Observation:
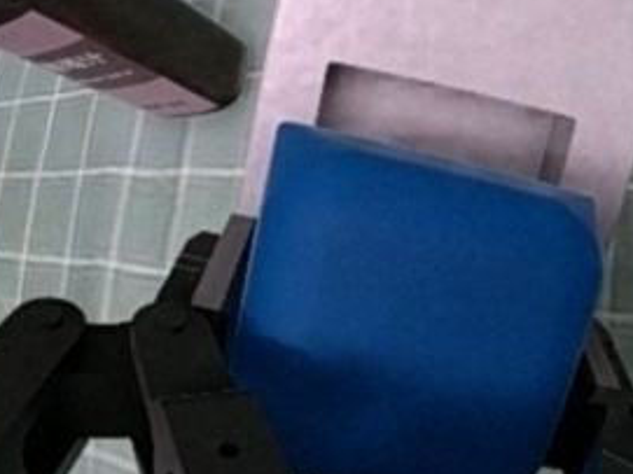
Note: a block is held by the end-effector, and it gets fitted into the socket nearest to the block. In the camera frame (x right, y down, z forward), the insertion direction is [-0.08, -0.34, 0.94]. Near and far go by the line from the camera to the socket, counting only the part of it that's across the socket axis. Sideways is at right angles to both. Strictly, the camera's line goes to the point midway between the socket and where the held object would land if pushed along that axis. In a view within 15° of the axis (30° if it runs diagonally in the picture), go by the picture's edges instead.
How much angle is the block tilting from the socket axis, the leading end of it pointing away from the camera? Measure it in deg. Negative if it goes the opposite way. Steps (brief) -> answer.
Leading end at (389, 277)
50 mm back along its center line: (414, 343)
If it were straight, that would be at (417, 378)
The difference has a component of 33.1 px towards the camera
At about 4.97 px/mm, that's 33.1 / 4.97 = 6.7 mm
Its rear end leans asin(6.7 / 50) = 8° that way, so its leading end points away from the camera
Answer: 8
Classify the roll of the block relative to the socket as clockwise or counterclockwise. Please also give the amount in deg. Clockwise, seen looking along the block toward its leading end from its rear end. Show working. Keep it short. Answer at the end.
Across its leading end, its midline runs from (263, 249) to (510, 303)
Matched to the socket, that would run from (262, 253) to (511, 299)
So it's rolled about 2° clockwise
Answer: clockwise, 2°
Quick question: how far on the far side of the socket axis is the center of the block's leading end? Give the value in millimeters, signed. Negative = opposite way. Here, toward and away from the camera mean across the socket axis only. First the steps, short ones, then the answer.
Leading end at (389, 277), socket at (428, 213)
Gap along the axis ≈ 18.7 mm
Pushed straight in, it lands at (383, 252)
Its miss has a component of 19.3 px away from the camera
Scale that way ≈ 3.5 px/mm
Offset = 19.3 / 3.5 = 5.5 mm
Answer: 5.5
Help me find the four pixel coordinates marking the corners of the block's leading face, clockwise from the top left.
(290, 121), (543, 182), (476, 414), (240, 368)
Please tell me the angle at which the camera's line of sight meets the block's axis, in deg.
14°
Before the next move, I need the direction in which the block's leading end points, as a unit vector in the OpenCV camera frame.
[-0.07, -0.20, 0.98]
